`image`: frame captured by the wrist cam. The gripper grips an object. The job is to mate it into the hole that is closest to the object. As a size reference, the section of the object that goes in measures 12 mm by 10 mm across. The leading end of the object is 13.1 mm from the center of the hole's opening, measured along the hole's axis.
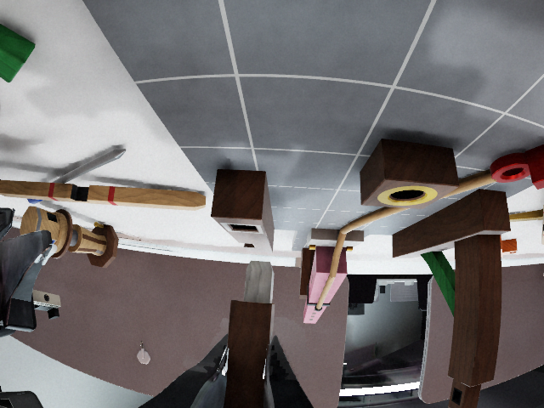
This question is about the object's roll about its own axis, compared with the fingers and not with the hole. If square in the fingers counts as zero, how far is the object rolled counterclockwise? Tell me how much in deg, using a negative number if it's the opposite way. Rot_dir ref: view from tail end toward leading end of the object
2

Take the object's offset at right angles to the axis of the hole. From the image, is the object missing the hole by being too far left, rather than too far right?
No

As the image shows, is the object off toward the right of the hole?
Yes

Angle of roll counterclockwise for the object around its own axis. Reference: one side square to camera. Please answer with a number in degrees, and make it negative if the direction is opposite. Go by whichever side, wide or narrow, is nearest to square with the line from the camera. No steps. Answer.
6

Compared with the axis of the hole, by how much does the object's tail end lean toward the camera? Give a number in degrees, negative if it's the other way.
4

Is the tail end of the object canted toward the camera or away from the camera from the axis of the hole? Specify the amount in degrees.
toward, 4 degrees

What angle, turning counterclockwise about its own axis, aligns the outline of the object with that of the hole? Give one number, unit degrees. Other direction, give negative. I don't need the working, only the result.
-2

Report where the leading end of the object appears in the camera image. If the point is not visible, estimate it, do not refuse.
[261, 262]

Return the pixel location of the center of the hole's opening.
[242, 228]

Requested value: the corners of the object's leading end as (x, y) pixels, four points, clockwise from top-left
[249, 260], [271, 261], [272, 265], [252, 264]

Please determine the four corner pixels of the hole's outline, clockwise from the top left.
[226, 224], [255, 226], [258, 232], [232, 230]

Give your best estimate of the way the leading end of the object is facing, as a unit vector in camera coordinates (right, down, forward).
[0.07, -0.93, 0.35]

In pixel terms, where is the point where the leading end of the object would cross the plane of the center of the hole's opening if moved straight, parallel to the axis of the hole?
[264, 231]
